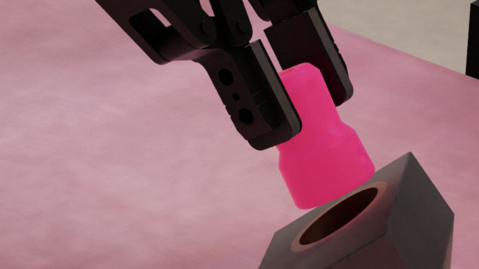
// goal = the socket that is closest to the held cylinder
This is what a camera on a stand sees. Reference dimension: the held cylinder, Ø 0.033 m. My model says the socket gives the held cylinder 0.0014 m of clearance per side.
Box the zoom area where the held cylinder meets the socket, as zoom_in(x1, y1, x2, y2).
zoom_in(190, 29, 430, 269)
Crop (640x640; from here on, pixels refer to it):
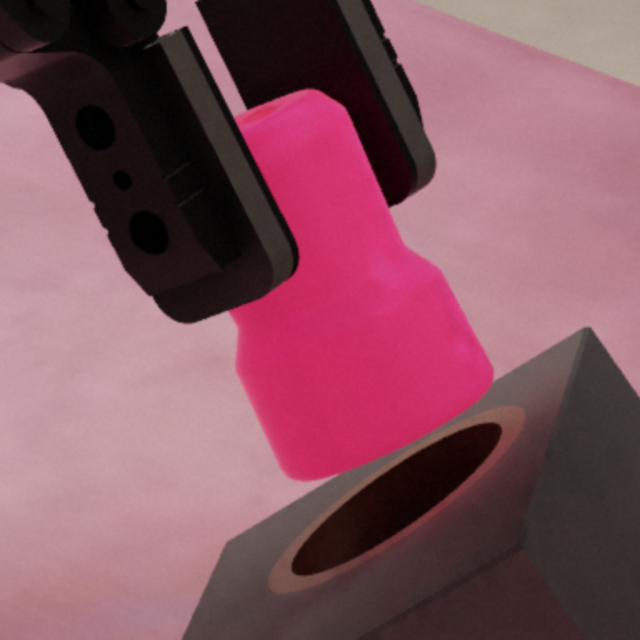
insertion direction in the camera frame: [0.57, 0.80, 0.16]
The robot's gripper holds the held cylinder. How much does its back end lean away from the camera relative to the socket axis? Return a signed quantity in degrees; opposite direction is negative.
3
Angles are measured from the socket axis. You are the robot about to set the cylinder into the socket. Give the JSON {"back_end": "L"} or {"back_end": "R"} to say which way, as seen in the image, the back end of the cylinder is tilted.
{"back_end": "R"}
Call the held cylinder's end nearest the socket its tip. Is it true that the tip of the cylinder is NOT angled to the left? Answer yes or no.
no
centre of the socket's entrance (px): (396,498)
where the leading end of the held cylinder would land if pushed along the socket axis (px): (426,479)
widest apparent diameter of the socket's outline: 253 px
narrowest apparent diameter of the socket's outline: 57 px
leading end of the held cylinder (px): (394,432)
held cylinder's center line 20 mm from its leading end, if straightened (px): (313,318)
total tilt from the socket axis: 9 degrees
